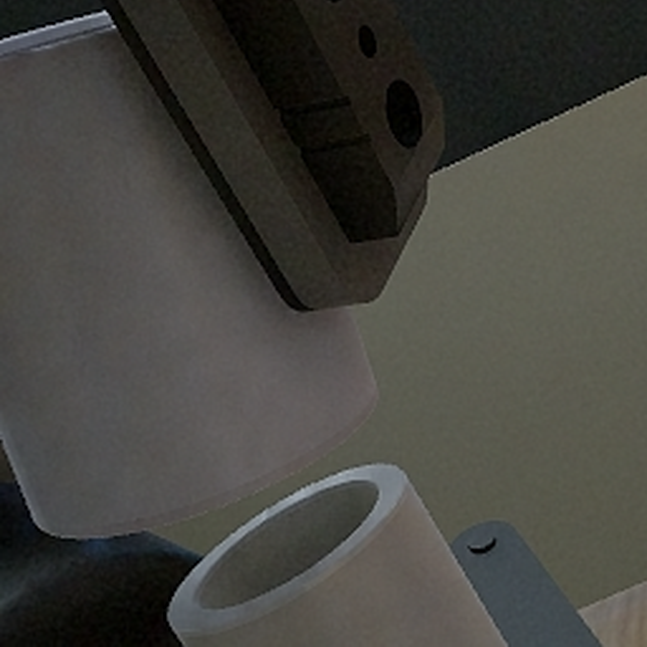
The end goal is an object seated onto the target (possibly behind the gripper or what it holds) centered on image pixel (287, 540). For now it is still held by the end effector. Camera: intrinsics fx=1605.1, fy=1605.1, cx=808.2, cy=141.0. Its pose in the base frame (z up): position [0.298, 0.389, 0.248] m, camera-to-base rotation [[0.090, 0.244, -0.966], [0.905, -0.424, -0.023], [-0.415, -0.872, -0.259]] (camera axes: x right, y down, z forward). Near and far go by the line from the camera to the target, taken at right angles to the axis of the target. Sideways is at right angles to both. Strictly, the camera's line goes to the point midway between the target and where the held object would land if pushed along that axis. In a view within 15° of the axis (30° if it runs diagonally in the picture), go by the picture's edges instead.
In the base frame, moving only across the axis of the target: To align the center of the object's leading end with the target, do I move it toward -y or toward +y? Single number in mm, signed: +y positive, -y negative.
+0.4
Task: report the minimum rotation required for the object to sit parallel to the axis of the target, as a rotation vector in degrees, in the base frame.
[11, 1, 0]
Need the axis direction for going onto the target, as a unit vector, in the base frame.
[0.00, 0.00, -1.00]
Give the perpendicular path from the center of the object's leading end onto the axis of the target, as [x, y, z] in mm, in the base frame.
[-2.9, 0.4, 0.0]
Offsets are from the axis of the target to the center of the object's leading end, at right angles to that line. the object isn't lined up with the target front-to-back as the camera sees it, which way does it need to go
back, away from the camera
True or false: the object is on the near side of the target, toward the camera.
True
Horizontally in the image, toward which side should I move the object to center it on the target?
The right.
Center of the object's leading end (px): x=212, y=451
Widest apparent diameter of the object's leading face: 367 px
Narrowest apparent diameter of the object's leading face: 103 px
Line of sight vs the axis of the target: 72°
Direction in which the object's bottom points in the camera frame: [0.24, 0.94, 0.24]
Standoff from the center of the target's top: 12.9 mm
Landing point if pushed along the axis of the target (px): x=277, y=555
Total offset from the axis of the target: 2.9 mm
